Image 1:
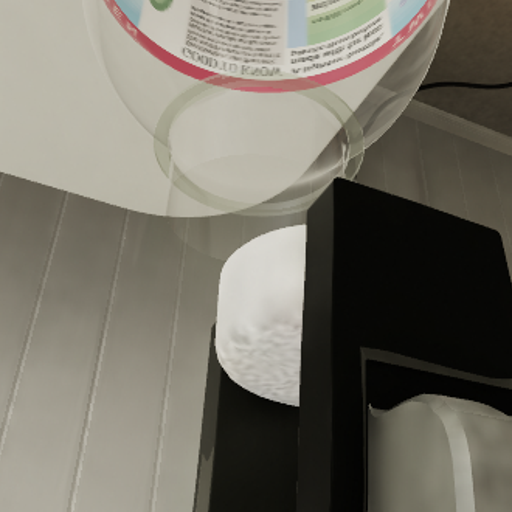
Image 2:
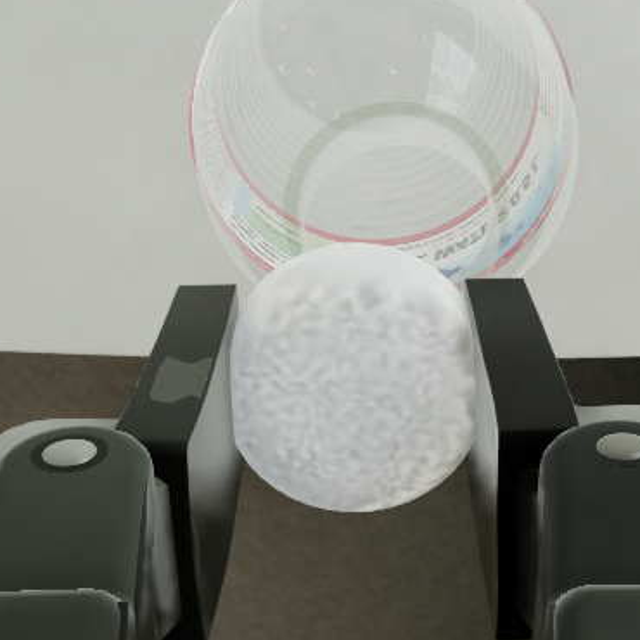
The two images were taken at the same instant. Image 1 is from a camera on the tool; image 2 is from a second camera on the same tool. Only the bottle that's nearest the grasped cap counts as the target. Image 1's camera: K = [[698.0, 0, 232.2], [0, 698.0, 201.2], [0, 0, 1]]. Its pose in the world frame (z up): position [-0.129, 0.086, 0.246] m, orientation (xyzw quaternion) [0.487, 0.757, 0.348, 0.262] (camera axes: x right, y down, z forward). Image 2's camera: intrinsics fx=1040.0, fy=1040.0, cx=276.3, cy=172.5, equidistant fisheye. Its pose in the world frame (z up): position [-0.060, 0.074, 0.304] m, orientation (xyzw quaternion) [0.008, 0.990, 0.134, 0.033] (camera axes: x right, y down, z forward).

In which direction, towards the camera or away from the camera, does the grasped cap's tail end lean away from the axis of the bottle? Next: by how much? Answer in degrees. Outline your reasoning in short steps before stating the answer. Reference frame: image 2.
Leading end at (355, 360)
10 mm back along its center line: (354, 399)
If it were straight, that would be at (355, 401)
The difference has a component of 2.3 px towards the camera
At about 8.41 px/mm, that's 2.3 / 8.41 = 0.3 mm
Its tail end leans asin(0.3 / 10) = 2° that way, so its leading end points away from the camera
Answer: Towards, 2 degrees
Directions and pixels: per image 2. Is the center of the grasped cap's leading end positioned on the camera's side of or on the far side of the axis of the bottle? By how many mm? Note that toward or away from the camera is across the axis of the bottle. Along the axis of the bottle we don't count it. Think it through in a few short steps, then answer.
Image 2: leading end at (355, 360), bottle at (400, 241)
Image 1: leading end at (328, 285), bottle at (254, 215)
Let g be the gap along the axis, d the offset away from image 2's camera, and s the offset to the right in image 2
s ≈ -6.1 mm
In image 2 it looks 12.6 mm out along the axis: 0.33 g + 0.94 d + 0.07 s = 12.6
In image 1 it looks 8.7 mm out along the axis: 0.8 g + 0.19 d - 0.58 s = 8.7
Solving: g = 3.4 mm, d = 12.6 mm
Answer: Far side, 12.6 mm
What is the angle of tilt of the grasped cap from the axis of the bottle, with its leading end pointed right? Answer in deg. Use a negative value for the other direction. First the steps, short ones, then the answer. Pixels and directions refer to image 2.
Leading end at (355, 360)
10 mm back along its center line: (354, 399)
If it were straight, that would be at (355, 401)
The difference has a component of 1.7 px left
At about 9.58 px/mm, that's 1.7 / 9.58 = 0.2 mm
Its tail end leans asin(0.2 / 10) = 1° that way, so its leading end points right
Answer: 1
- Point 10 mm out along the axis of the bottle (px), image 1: (251, 284)
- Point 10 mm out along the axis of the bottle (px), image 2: (405, 273)
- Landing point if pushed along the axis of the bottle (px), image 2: (355, 347)
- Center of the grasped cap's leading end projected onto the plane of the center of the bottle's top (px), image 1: (328, 262)
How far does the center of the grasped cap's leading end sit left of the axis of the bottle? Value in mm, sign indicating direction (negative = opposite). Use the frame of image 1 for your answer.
-9.4
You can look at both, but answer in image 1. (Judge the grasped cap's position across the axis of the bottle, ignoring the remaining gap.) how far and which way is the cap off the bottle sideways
9.4 mm right
